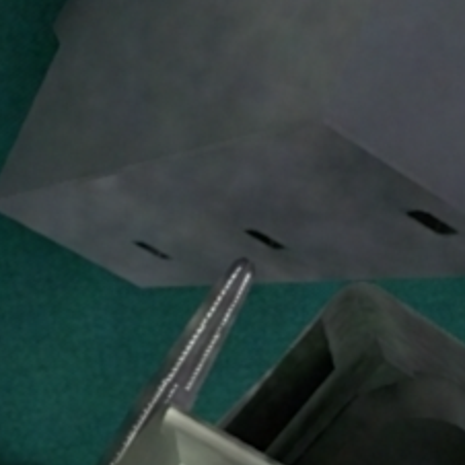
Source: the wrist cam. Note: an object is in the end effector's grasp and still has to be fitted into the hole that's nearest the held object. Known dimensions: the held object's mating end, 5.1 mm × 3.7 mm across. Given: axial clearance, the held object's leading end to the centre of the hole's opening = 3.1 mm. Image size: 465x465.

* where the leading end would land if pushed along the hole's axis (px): x=257, y=240
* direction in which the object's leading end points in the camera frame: [0.51, -0.86, -0.03]
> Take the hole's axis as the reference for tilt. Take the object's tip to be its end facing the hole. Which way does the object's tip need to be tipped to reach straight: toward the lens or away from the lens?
Away from the lens, by 8°.
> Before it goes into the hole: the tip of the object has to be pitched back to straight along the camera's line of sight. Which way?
Away from the lens
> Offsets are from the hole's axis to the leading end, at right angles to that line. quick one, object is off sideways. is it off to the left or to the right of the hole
to the left
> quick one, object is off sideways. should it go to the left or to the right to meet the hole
to the right
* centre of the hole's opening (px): x=264, y=239
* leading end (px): x=248, y=260
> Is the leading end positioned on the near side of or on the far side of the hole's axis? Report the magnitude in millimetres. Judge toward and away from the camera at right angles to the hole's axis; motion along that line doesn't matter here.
far side, 2 mm
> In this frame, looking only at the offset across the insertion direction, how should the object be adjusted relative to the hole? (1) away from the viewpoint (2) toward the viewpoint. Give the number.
2
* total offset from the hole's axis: 2 mm
